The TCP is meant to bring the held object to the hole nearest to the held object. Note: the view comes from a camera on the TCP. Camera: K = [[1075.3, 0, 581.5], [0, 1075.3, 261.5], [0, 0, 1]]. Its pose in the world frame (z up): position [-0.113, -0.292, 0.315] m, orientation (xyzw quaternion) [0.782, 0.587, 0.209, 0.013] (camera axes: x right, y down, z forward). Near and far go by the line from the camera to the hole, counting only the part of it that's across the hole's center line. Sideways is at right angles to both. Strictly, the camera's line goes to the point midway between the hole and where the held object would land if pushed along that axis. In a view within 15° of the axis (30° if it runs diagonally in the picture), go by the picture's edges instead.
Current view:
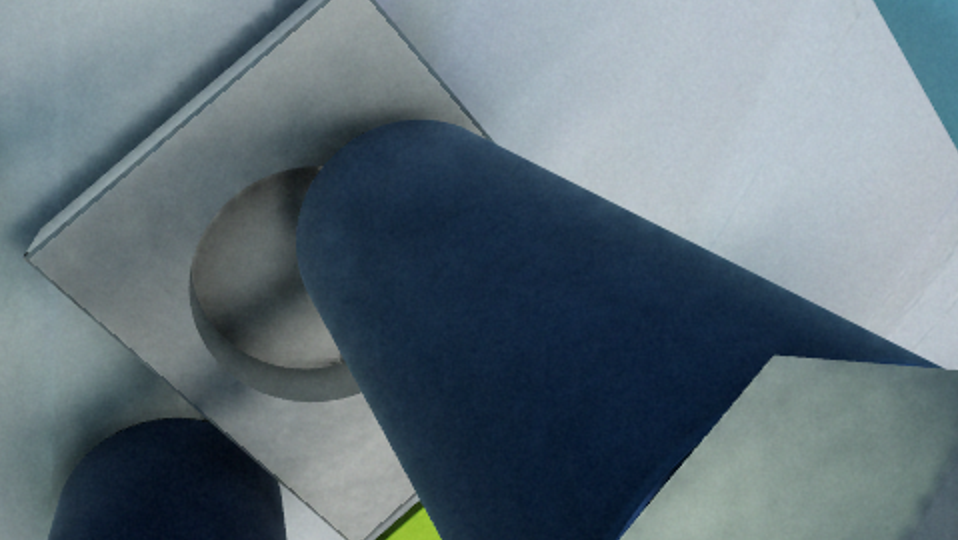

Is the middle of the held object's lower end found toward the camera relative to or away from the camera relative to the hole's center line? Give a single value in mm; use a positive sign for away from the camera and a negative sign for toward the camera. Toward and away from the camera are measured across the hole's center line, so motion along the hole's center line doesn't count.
-4

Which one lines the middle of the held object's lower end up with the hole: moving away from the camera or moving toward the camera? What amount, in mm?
4 mm away

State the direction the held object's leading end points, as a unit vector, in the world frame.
[-0.01, -0.07, -1.00]

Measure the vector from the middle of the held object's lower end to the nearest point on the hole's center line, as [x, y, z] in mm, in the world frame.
[7.5, -28.0, 0.0]

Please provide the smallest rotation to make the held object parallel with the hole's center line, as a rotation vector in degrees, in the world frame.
[4, 0, 0]

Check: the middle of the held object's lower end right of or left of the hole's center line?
Right

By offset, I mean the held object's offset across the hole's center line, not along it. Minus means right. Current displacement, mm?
-29 mm

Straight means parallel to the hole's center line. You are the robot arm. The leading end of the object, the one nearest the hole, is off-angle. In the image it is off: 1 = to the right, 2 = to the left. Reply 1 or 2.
2

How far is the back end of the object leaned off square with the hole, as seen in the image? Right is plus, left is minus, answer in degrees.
4°

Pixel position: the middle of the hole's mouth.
[319, 287]

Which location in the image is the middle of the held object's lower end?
[416, 236]

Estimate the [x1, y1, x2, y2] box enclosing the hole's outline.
[189, 166, 441, 402]

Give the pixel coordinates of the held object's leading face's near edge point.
[367, 130]

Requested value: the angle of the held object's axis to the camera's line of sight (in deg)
19

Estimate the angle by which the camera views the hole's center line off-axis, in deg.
18

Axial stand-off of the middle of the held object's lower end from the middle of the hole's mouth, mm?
7 mm

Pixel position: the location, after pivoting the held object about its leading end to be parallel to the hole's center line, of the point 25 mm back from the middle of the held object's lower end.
[433, 261]

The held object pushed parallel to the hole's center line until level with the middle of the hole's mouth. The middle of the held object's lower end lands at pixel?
[411, 230]

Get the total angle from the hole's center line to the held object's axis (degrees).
4
